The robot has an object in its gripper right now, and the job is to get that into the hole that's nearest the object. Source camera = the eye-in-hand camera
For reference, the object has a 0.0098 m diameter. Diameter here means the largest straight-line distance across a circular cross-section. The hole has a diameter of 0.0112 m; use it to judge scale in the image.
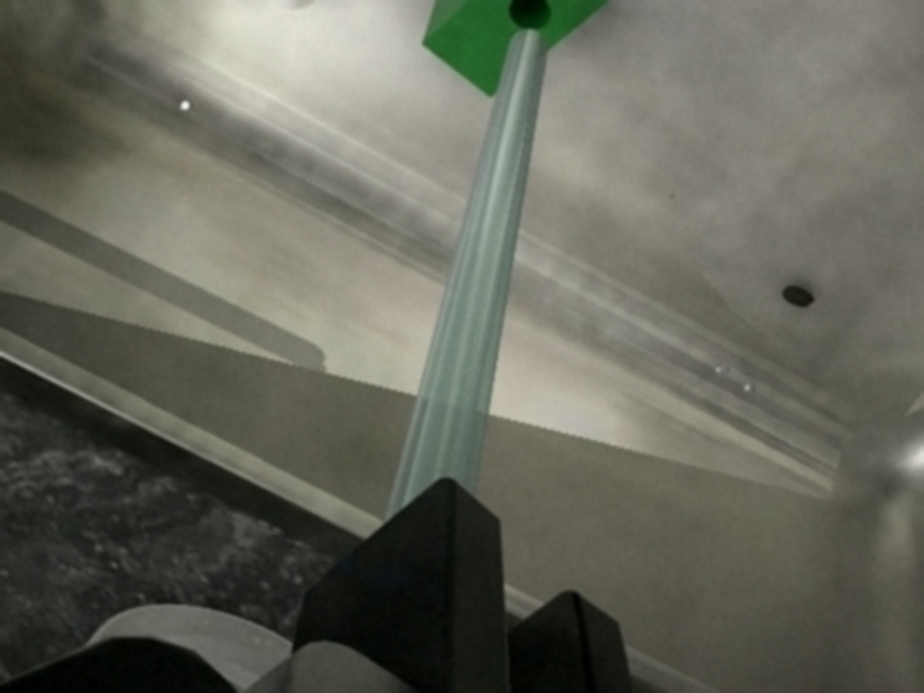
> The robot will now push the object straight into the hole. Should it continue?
Not yet. Tilt the object's back end 20.6° farther from the camera, pivoting on its leading end. Move the object 1.6 mm left and 3.3 mm farther from the camera. Then guide it straight in.
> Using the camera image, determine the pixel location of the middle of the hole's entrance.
(530, 12)
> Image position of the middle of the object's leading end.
(528, 48)
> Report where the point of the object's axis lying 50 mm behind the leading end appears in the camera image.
(512, 122)
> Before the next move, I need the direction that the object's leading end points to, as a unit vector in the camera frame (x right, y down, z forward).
[0.12, -0.54, 0.83]
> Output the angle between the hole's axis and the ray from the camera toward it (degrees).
36.9°
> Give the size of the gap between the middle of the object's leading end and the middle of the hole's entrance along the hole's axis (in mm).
18.8 mm
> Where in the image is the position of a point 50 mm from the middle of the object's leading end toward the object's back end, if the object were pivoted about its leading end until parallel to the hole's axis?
(496, 189)
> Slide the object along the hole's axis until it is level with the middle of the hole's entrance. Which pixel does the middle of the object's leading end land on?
(538, 3)
